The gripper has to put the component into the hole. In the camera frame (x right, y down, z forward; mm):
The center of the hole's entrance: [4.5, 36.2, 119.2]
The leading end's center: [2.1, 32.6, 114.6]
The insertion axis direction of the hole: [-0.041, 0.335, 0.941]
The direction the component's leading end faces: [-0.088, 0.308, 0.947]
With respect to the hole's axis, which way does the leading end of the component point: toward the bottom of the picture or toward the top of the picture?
Up
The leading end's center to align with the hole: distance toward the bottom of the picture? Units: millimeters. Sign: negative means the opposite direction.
1.9
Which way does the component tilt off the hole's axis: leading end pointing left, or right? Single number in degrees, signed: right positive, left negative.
-2.7
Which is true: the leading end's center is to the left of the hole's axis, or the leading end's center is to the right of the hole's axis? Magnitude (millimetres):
2.6 mm left
